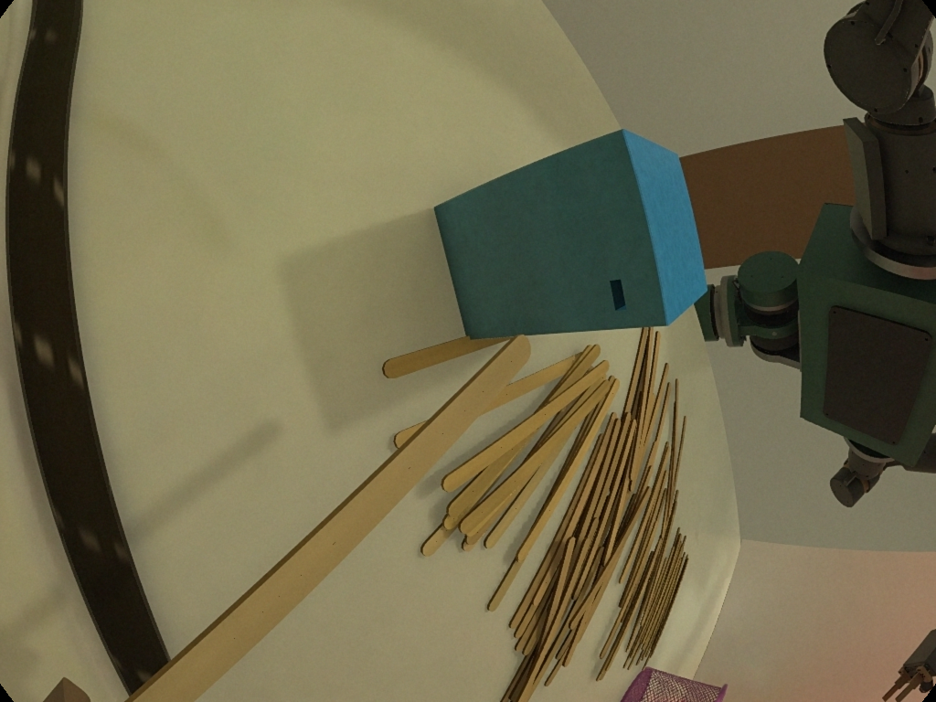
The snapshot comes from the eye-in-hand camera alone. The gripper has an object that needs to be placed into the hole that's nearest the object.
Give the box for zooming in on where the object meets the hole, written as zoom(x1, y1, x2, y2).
zoom(360, 200, 650, 490)
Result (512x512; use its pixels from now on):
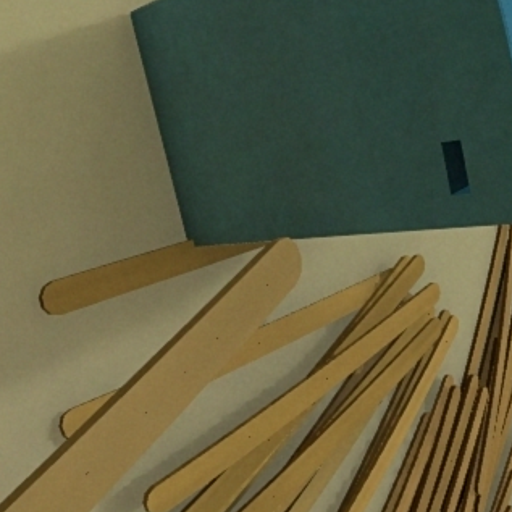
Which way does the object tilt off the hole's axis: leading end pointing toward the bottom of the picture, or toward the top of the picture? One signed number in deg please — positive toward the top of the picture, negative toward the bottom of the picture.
14
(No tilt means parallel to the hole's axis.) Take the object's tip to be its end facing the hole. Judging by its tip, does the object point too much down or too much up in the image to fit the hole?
up
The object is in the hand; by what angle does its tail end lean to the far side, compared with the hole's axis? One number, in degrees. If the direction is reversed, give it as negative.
-2
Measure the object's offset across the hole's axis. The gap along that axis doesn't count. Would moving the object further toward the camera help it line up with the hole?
Yes
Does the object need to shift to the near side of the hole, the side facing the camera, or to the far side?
near
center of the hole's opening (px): [455, 167]
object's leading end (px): [294, 251]
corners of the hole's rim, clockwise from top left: [440, 142], [460, 139], [470, 193], [451, 195]
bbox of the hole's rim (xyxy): [440, 139, 470, 195]
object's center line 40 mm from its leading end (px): [58, 495]
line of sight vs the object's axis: 42 degrees
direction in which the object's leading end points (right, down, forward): [0.56, -0.50, 0.66]
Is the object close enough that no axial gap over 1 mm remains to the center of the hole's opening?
no
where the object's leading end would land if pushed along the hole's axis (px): [407, 197]
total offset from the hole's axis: 9.3 mm
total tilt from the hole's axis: 14 degrees
